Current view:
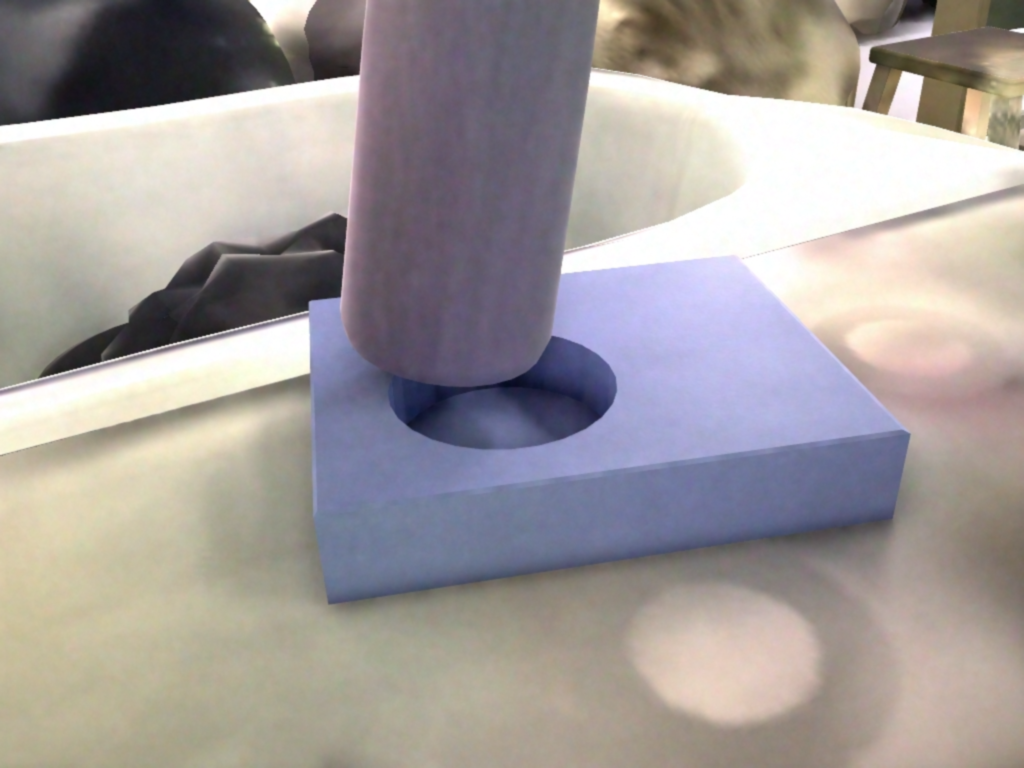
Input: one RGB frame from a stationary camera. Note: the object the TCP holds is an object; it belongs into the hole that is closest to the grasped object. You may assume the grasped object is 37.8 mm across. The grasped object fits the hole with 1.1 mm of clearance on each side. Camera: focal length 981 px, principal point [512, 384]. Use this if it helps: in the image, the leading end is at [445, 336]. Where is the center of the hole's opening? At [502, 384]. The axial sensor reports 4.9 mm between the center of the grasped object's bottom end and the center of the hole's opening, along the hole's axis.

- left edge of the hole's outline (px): [387, 391]
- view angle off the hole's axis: 59°
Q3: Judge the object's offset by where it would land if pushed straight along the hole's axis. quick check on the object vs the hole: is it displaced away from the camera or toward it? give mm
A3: away from the camera, 10.0 mm
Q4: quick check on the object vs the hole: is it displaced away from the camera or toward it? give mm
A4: away from the camera, 10.0 mm
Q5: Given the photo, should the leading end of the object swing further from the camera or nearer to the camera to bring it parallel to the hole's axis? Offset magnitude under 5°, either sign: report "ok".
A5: ok
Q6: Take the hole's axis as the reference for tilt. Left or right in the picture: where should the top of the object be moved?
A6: Left
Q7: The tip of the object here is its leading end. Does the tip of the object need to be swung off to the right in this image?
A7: Yes.
